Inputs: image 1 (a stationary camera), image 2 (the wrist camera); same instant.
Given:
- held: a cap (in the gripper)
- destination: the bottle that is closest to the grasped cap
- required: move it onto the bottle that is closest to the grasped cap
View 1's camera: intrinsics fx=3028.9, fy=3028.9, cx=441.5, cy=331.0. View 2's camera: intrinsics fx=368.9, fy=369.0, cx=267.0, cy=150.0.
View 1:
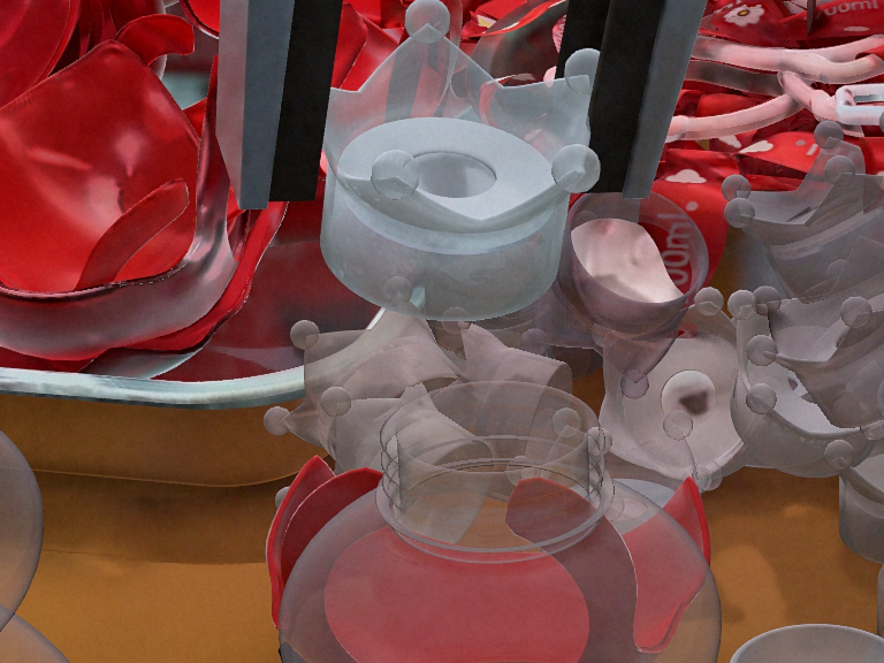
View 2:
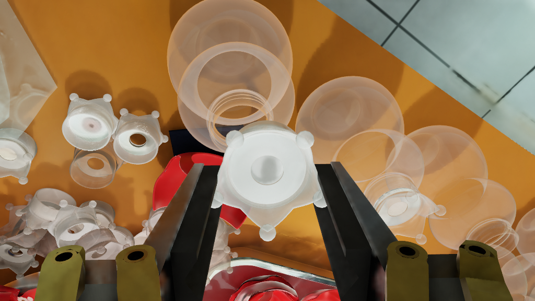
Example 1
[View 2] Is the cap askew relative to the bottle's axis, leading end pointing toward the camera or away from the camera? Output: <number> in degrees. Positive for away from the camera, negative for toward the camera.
15
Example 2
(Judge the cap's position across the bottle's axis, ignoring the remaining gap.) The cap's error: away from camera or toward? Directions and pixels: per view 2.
Toward the camera.
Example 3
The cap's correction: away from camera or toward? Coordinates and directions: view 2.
Away from the camera.
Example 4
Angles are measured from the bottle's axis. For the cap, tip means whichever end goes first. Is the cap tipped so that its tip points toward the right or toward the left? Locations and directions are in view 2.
Its tip points toward the right.
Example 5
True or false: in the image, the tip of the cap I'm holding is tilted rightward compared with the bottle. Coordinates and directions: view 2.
True
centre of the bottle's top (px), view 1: (490, 425)
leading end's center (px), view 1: (439, 250)
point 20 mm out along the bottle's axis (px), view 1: (485, 317)
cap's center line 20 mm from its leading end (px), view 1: (453, 146)
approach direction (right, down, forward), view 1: [0.04, 0.91, 0.42]
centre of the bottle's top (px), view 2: (242, 131)
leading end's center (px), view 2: (265, 158)
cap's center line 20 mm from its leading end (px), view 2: (267, 175)
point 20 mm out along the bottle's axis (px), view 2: (245, 150)
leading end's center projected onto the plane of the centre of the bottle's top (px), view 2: (257, 122)
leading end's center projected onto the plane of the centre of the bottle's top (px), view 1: (449, 447)
